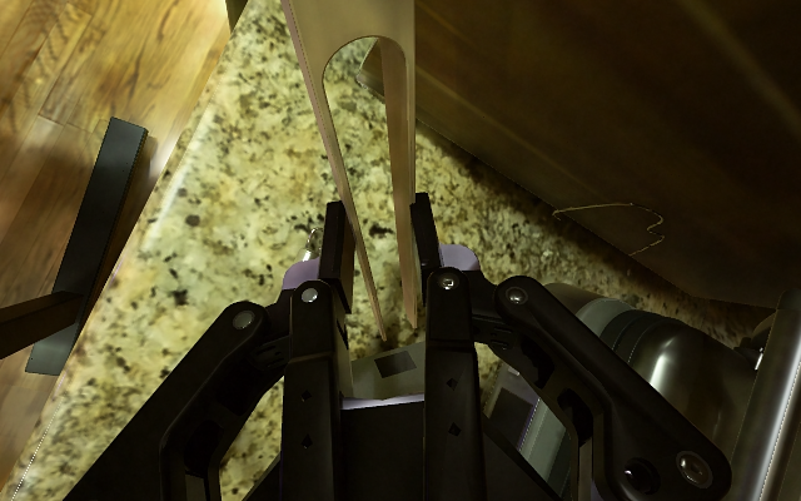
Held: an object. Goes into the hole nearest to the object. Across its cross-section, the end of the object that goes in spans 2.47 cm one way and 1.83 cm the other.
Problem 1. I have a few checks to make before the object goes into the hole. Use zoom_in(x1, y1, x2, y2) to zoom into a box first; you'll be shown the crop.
zoom_in(280, 220, 500, 440)
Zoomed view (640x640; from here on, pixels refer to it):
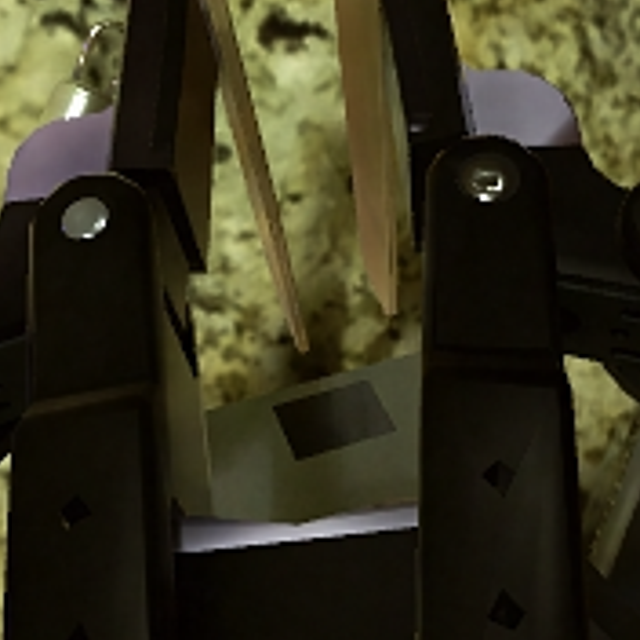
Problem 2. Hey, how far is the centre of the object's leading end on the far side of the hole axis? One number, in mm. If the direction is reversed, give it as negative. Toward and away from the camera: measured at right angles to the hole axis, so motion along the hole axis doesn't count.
-0.7
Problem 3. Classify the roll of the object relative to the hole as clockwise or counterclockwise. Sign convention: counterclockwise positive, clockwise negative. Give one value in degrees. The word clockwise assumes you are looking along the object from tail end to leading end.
0.5
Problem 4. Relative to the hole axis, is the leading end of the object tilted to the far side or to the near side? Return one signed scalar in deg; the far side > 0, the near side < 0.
33.2
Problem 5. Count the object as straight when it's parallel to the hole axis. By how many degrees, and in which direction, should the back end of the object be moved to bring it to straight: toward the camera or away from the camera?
33.2°, away from the camera
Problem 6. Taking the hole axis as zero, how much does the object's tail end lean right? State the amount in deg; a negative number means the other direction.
-2.4
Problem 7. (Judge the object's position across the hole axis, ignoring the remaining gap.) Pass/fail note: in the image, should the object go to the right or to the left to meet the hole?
To the left
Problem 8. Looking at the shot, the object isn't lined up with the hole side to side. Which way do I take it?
Left
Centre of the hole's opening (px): [333, 418]
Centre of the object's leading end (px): [336, 304]
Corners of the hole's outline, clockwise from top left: [272, 406], [367, 379], [397, 430], [296, 461]
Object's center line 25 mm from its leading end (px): [330, 265]
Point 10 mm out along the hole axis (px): [332, 387]
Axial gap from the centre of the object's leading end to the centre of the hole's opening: 35.6 mm
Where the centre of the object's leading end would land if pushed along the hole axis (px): [341, 419]
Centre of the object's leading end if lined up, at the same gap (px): [328, 303]
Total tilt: 33.3°
